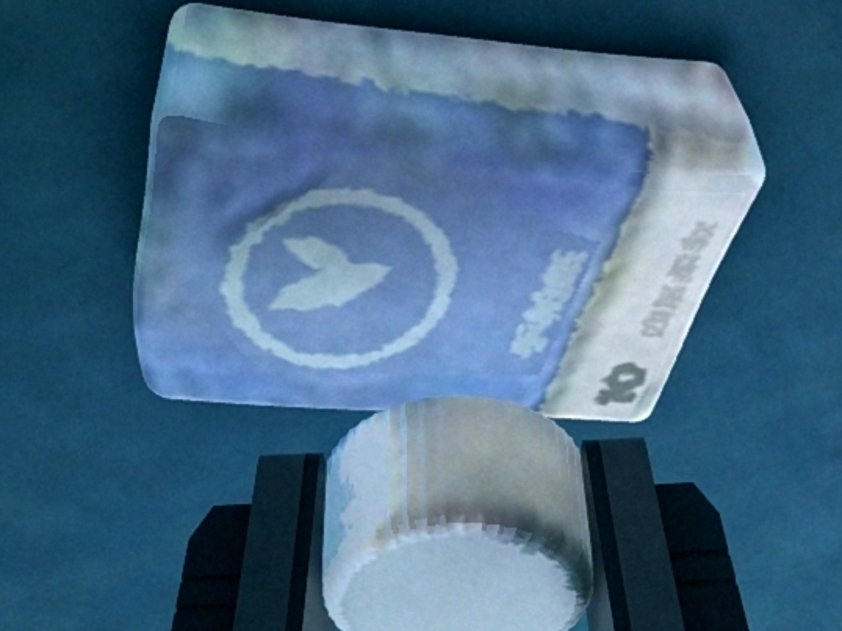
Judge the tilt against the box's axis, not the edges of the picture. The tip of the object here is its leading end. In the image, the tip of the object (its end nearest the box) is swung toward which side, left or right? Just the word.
right

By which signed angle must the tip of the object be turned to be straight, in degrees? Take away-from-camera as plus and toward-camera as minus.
-3°

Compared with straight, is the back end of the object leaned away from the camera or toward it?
Toward the camera

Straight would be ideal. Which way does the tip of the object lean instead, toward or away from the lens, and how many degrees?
Away from the lens, 3°

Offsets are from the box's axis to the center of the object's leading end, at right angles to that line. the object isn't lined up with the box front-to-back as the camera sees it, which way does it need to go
back, away from the camera
